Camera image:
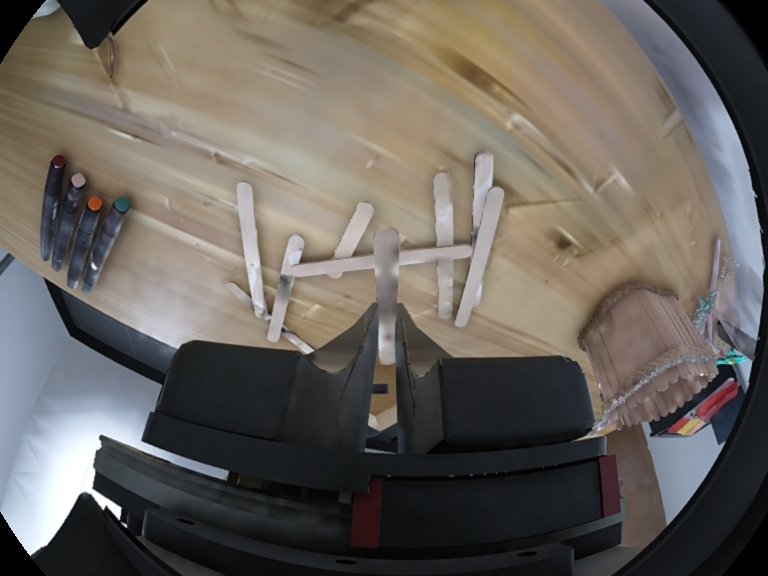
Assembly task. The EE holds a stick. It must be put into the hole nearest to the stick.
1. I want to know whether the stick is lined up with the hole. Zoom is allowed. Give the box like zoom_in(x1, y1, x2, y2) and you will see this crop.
zoom_in(320, 320, 430, 430)
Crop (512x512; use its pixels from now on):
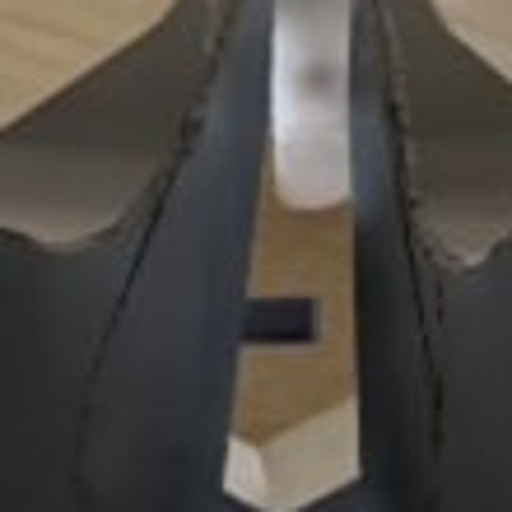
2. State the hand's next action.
Tilt the stick's back end 3° left and 8° to the far side, pivoting on its leading end. Roll it 6° clockwise, as seen from its back end. Shift the stick 10.5 mm left and 7.7 mm to the near side. Then push it straight in.
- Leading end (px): (312, 204)
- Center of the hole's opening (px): (261, 320)
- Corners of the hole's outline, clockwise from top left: (212, 300), (312, 298), (311, 341), (210, 342)
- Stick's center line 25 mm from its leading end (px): (312, 121)
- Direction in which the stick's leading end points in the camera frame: [0.01, 0.63, 0.78]
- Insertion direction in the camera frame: [0.09, 0.72, 0.69]
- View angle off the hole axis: 28°
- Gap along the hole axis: 17.5 mm
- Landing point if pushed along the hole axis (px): (321, 264)
